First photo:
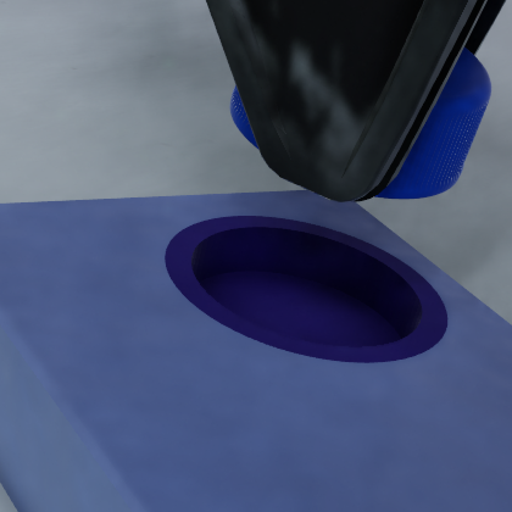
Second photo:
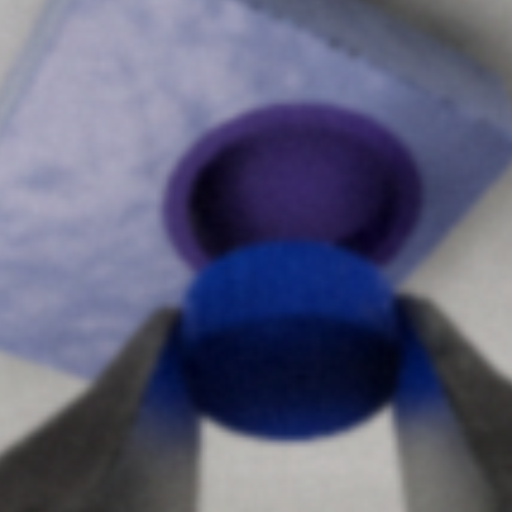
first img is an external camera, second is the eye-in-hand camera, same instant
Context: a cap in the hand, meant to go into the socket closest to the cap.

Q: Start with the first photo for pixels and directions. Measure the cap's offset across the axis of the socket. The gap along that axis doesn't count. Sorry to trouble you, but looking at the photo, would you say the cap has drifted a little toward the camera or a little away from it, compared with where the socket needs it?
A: toward
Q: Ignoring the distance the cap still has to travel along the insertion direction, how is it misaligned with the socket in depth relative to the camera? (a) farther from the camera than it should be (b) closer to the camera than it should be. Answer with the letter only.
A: b
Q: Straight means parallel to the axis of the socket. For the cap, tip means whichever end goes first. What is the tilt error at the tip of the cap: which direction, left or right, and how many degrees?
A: Left, 3°
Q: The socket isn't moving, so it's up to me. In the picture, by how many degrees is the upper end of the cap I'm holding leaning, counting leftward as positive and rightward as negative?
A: -3°
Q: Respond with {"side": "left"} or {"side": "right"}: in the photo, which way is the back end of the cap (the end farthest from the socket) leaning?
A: {"side": "right"}
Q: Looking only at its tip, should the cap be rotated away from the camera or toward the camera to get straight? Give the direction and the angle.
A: Toward the camera, 5°
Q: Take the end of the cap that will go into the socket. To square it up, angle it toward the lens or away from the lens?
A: Toward the lens
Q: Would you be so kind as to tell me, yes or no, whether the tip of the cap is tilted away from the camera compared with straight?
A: Yes
